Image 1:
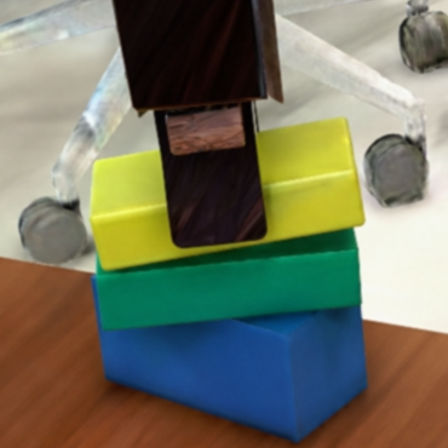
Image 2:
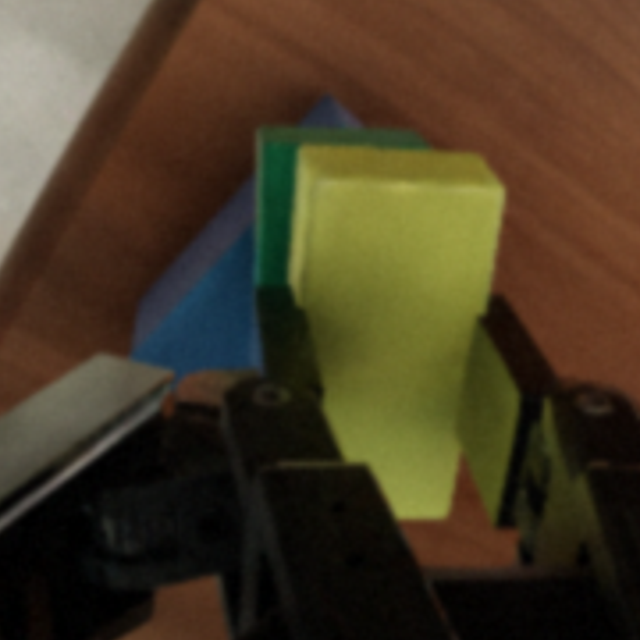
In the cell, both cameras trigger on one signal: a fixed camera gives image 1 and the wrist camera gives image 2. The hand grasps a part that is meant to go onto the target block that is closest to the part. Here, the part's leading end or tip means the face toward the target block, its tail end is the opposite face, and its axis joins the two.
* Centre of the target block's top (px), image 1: (223, 234)
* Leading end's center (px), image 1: (232, 221)
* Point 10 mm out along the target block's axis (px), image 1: (219, 196)
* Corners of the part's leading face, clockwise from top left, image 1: (106, 214), (357, 170), (366, 228), (102, 273)
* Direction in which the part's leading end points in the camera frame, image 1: [0.21, 0.88, 0.43]
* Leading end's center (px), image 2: (372, 320)
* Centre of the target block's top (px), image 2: (339, 319)
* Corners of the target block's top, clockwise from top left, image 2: (261, 143), (434, 147), (405, 472), (251, 472)
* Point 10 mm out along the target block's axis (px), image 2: (346, 342)
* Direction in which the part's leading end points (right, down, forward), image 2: [0.01, -0.46, 0.89]
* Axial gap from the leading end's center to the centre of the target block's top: 0.56 cm
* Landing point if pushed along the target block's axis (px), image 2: (367, 307)
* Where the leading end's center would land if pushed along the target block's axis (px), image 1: (234, 243)
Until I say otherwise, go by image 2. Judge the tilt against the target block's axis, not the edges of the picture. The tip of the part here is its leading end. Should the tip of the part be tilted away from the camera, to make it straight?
Yes
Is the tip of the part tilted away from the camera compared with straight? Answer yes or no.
no
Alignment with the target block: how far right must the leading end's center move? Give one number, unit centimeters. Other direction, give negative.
-0.51
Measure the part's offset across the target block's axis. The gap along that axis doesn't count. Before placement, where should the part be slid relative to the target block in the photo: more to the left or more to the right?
It should be slid more to the left.
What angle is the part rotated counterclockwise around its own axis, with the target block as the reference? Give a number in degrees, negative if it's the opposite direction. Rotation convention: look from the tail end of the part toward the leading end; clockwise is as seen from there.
-2
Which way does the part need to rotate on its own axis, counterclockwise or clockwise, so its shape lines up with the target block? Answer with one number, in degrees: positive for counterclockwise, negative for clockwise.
2
